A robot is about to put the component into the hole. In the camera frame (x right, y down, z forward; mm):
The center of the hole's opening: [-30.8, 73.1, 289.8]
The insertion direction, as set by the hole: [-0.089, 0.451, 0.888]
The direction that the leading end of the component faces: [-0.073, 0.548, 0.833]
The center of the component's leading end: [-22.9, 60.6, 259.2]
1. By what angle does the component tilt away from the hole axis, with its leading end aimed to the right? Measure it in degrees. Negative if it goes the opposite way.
1
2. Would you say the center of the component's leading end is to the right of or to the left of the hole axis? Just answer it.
right
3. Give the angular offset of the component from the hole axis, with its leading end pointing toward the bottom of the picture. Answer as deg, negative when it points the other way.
6
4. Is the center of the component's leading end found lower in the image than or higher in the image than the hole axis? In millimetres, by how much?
2.7 mm lower
